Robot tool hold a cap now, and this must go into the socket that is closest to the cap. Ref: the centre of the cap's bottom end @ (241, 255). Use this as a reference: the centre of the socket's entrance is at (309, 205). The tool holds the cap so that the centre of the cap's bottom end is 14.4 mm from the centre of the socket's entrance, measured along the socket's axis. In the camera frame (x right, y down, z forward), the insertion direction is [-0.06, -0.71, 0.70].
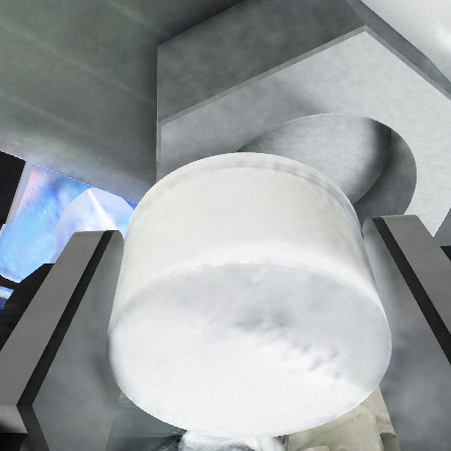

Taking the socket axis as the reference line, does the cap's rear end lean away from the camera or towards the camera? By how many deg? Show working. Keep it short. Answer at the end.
If it were straight, the cap would be seen about 49° from end-on
It's seen about 41° from end-on
Its rear end leans 49 - 41 = 8° towards the camera, so its leading end points away from the camera
Final answer: 8° towards
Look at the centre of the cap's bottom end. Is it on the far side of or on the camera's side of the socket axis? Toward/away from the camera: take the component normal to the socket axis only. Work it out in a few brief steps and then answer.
Leading end at (241, 255), socket at (309, 205)
Gap along the axis ≈ 14.4 mm
Pushed straight in, it lands at (232, 200)
Its miss has a component of 24.0 px towards the camera
Scale that way ≈ 3.66 px/mm
Offset = 24.0 / 3.66 = 6.6 mm
Final answer: camera's side
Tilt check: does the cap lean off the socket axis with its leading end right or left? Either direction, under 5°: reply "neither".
neither
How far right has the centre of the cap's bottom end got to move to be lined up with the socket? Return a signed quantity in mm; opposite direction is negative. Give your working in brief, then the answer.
Leading end at (241, 255), socket at (309, 205)
Gap along the axis ≈ 14.4 mm
Pushed straight in, it lands at (232, 200)
Its miss has a component of 74.2 px left
Scale that way ≈ 5.08 px/mm
Offset = 74.2 / 5.08 = 14.6 mm
Final answer: 14.6
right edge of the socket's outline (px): (417, 177)
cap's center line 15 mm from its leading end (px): (244, 320)
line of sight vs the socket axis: 45°
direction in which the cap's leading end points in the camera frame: [0.04, -0.62, 0.78]
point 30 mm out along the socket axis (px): (353, 332)
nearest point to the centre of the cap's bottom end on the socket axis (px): (328, 258)
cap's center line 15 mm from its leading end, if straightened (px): (253, 327)
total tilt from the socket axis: 9°
